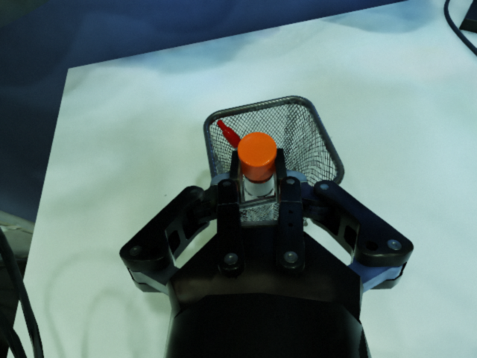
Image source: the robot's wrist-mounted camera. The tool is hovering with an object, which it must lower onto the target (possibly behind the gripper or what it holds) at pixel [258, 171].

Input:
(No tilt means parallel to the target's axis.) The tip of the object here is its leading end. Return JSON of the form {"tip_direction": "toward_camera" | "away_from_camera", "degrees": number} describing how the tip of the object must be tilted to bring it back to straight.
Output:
{"tip_direction": "toward_camera", "degrees": 10}
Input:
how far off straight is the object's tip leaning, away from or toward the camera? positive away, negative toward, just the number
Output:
+10°
